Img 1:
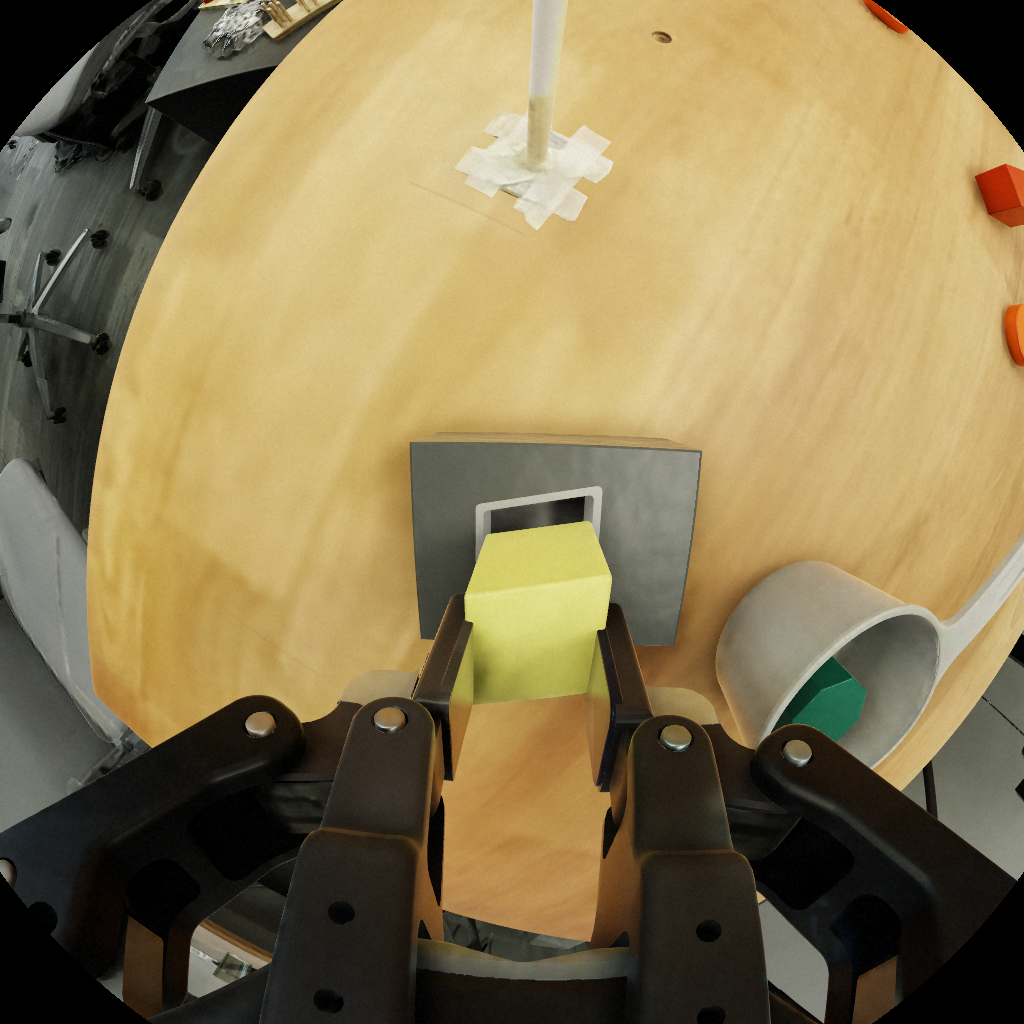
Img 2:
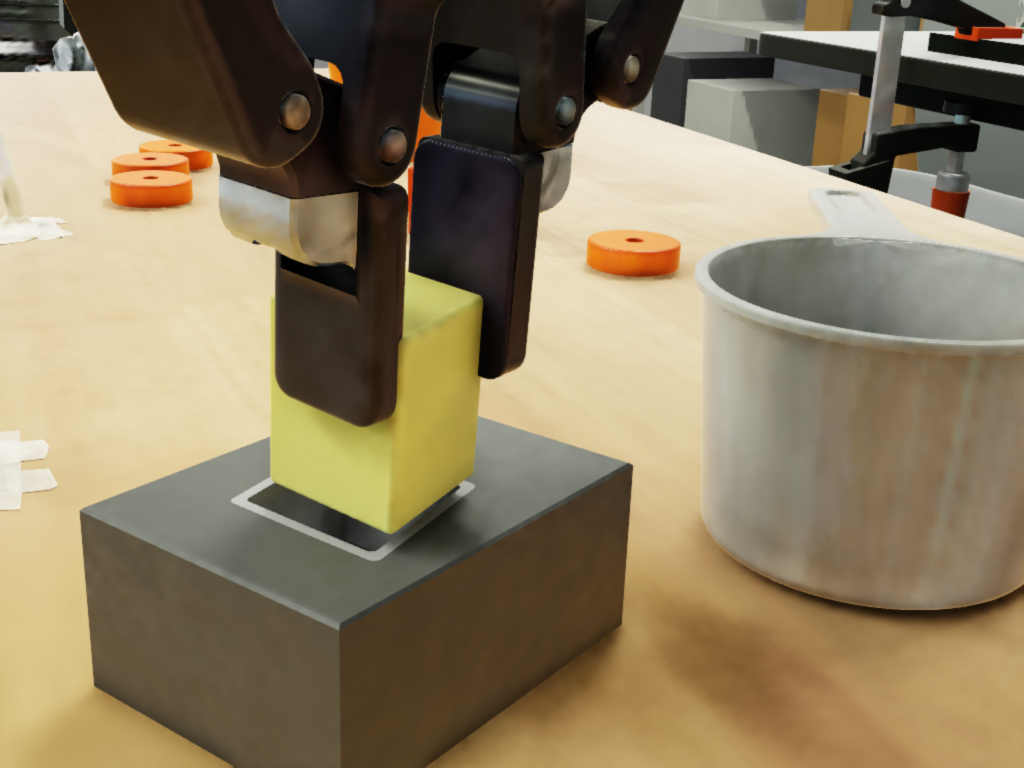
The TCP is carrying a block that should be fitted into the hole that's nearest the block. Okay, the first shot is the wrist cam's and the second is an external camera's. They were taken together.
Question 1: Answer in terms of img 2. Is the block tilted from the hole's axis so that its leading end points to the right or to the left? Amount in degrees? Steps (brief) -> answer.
Leading end at (373, 478)
10 mm back along its center line: (375, 426)
If it were straight, that would be at (373, 425)
The difference has a component of 2.0 px to the right
At about 5.91 px/mm, that's 2.0 / 5.91 = 0.3 mm
Its back end leans asin(0.3 / 10) = 2° that way, so its leading end points to the left
Final answer: 2° left

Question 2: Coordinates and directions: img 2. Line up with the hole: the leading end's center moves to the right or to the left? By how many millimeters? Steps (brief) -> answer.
Leading end at (373, 478), hole at (355, 493)
Gap along the axis ≈ 3.9 mm
Pushed straight in, it lands at (373, 499)
Its miss has a component of 18.0 px to the right
Scale that way ≈ 5.76 px/mm
Offset = 18.0 / 5.76 = 3.1 mm
Final answer: 3.1 mm left

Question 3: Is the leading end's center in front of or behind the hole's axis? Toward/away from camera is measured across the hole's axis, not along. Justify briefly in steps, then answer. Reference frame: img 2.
Img 2: leading end at (373, 478), hole at (355, 493)
Img 1: leading end at (536, 575), hole at (536, 555)
Let g be the gap along the axis, d the offset away from img 2's camera, and s the offset to the right in img 2
s ≈ 3.1 mm
In img 2 it looks 2.4 mm out along the axis: 0.91 g + 0.42 d = 2.4
In img 1 it looks 5.2 mm out along the axis: 0.35 g - 0.62 d + 0.7 s = 5.2
Solving: g = 3.9 mm, d = -2.7 mm
Final answer: In front

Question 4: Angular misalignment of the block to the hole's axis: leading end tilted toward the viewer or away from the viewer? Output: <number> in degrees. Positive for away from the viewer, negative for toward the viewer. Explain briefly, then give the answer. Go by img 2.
Leading end at (373, 478)
10 mm back along its center line: (375, 426)
If it were straight, that would be at (373, 425)
The difference has a component of 0.8 px toward the viewer
At about 2.18 px/mm, that's 0.8 / 2.18 = 0.4 mm
Its back end leans asin(0.4 / 10) = 2° that way, so its leading end points away from the viewer
Final answer: +2

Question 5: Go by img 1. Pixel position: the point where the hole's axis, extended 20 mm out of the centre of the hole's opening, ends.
(536, 586)

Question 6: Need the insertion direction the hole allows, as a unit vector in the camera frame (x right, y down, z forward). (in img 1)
[0.06, -0.26, 0.97]

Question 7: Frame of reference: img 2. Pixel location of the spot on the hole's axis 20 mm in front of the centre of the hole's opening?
(355, 386)

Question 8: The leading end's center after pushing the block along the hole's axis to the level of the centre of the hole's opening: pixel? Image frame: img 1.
(536, 569)

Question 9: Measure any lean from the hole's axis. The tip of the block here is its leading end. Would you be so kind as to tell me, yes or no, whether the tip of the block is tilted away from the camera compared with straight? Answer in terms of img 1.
No
